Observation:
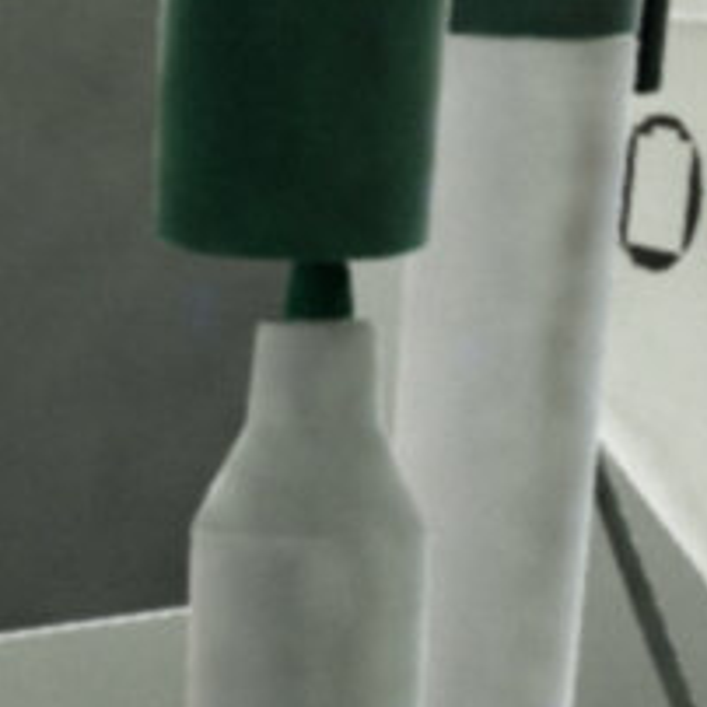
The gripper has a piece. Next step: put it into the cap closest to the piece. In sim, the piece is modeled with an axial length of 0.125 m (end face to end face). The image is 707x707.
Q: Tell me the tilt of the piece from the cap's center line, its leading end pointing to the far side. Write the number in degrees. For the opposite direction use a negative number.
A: 8
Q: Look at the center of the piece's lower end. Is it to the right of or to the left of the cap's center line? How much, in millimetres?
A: Right, 1.8 mm
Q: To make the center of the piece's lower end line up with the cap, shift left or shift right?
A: Left
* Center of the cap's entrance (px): [289, 241]
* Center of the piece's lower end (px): [320, 249]
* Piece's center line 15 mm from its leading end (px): [312, 508]
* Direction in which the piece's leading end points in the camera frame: [0.00, -0.98, -0.22]
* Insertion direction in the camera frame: [0.01, -0.94, -0.35]
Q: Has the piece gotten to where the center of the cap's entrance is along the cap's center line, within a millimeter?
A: Yes
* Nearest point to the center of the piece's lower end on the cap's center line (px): [289, 249]
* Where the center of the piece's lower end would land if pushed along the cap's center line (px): [321, 241]
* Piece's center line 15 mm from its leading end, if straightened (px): [308, 503]
